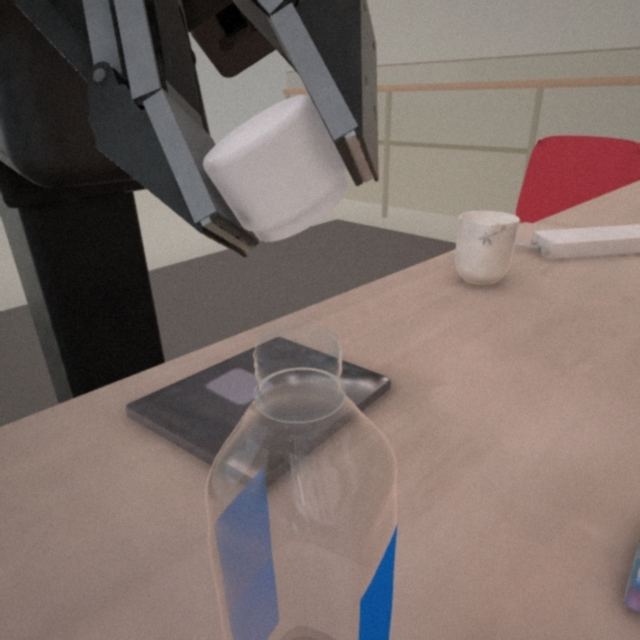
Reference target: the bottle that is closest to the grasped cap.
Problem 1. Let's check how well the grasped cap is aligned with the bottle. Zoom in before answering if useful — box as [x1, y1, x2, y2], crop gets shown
[140, 40, 490, 390]
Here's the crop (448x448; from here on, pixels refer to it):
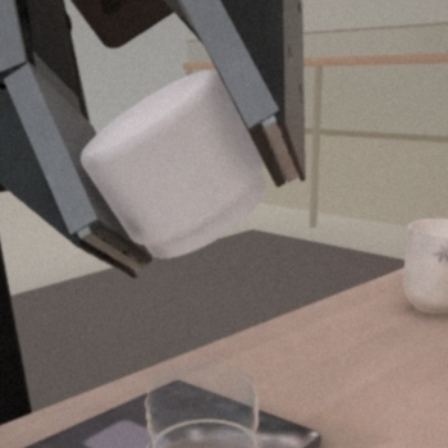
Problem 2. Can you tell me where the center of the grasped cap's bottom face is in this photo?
(207, 216)
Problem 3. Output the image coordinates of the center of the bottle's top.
(201, 394)
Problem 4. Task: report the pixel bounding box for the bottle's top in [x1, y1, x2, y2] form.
[145, 369, 257, 423]
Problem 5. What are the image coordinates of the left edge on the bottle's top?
(144, 397)
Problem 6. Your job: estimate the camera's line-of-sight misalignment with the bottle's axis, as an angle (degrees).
61
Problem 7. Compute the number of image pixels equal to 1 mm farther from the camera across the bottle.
2.0
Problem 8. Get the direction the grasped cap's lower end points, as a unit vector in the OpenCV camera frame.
[0.48, 0.71, 0.52]
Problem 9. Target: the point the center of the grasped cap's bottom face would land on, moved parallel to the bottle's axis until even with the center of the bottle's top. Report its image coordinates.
(213, 384)
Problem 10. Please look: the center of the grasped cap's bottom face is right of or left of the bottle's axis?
Right
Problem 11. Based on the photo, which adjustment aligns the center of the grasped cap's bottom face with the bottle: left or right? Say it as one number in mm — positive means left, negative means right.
2.9
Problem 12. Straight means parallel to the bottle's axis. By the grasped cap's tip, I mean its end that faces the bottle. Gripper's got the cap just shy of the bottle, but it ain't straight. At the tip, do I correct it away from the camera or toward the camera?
Toward
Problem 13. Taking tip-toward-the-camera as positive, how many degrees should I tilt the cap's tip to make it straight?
9 degrees
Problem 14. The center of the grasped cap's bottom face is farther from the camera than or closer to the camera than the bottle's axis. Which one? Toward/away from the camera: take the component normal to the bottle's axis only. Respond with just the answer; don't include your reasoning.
Farther
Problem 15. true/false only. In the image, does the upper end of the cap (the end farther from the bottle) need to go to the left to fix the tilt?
false
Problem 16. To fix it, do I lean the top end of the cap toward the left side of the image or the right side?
Right side
